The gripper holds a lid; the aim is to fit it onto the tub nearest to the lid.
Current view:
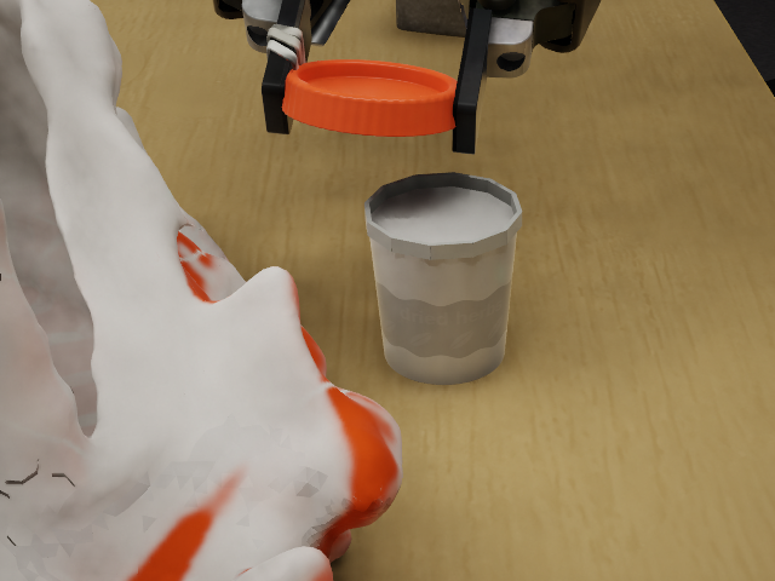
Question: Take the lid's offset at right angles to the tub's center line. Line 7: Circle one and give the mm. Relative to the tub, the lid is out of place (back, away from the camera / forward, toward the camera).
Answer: Back, away from the camera, 14.8 mm
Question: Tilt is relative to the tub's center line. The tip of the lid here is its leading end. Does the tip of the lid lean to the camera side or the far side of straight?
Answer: It leans to the camera side, by 10°.
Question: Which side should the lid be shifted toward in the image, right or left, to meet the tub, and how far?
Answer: Right, 19.7 mm
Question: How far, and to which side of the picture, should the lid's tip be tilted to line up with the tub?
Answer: 6° to the right
